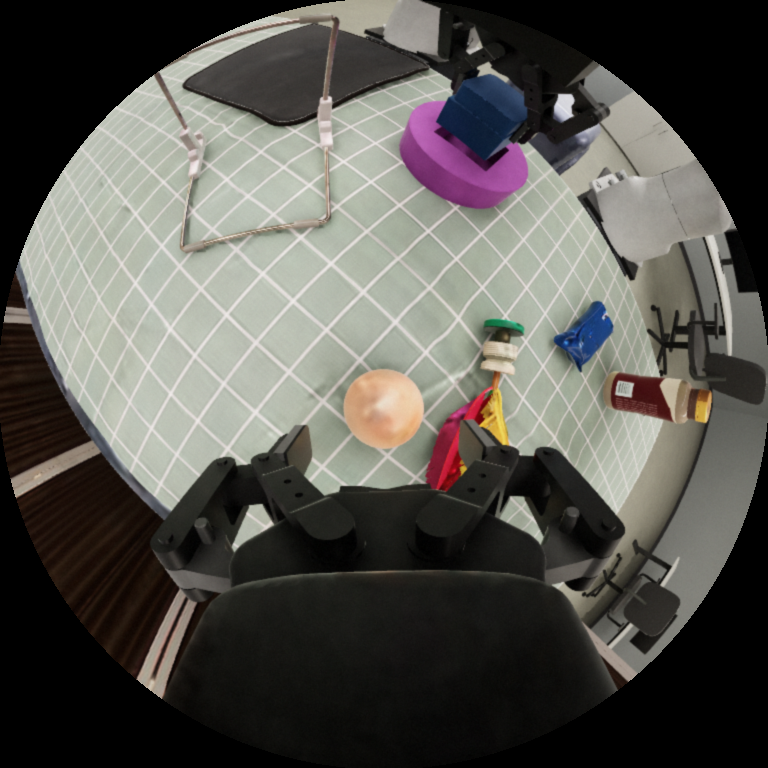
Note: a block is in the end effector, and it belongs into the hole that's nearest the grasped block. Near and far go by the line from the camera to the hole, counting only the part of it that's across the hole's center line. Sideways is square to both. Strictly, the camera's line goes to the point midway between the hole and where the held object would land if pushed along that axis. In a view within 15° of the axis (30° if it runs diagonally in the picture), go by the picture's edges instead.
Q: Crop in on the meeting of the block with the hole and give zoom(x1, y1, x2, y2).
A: zoom(400, 60, 560, 220)
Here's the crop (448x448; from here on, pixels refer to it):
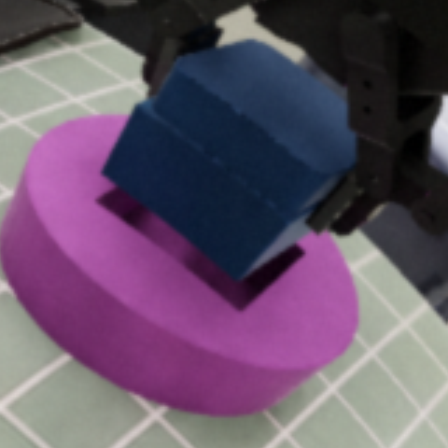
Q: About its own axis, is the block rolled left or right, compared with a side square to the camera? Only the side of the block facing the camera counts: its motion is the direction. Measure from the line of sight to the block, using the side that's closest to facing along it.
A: left
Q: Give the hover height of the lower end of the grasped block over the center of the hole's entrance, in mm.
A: 12.3
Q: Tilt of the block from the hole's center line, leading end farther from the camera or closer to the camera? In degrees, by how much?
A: 4° farther
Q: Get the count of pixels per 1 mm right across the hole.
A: 2.6
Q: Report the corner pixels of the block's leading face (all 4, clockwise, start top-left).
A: [98, 173], [192, 129], [314, 230], [236, 283]
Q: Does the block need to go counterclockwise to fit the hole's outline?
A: Yes
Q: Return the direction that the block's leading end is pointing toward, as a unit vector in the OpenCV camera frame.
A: [-0.15, -0.15, 0.98]
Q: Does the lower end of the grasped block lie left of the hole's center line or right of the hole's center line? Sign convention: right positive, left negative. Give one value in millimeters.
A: -4.3
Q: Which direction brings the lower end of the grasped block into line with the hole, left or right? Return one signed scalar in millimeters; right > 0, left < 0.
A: 4.3
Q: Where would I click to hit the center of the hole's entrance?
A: [208, 224]
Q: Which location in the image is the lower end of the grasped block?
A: [213, 198]
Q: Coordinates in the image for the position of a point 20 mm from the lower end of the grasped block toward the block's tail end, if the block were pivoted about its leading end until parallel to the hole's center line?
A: [239, 167]
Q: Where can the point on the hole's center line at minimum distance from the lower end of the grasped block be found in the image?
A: [223, 205]
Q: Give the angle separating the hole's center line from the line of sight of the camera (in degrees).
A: 55
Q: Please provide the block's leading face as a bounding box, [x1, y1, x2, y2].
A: [98, 129, 314, 283]
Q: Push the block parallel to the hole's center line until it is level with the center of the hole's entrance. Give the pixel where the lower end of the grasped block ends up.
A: [199, 217]
